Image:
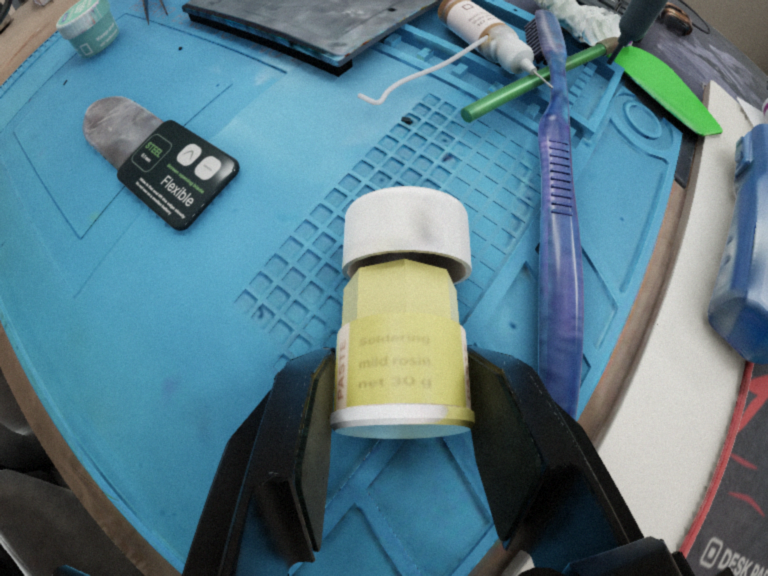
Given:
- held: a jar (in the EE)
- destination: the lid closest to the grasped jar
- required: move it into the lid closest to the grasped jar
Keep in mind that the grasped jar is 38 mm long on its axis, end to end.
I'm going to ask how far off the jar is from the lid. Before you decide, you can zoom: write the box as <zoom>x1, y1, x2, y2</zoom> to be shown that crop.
<zoom>250, 190, 570, 510</zoom>
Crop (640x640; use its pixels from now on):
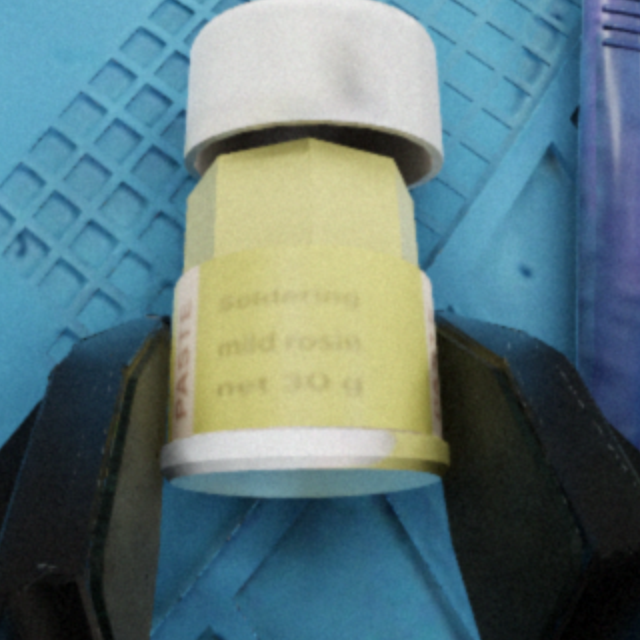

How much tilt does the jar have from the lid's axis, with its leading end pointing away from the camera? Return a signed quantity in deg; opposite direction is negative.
11.9

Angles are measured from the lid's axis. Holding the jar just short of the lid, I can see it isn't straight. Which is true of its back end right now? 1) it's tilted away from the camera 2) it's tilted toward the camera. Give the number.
2

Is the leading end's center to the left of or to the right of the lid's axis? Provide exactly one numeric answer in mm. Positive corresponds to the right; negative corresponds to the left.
-1.7

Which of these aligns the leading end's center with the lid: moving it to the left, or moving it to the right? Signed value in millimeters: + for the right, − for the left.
1.7

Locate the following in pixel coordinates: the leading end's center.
(301, 198)

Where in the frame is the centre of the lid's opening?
(313, 168)

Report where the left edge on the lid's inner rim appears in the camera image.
(194, 168)

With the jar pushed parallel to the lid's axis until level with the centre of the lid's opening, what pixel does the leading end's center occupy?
(301, 174)
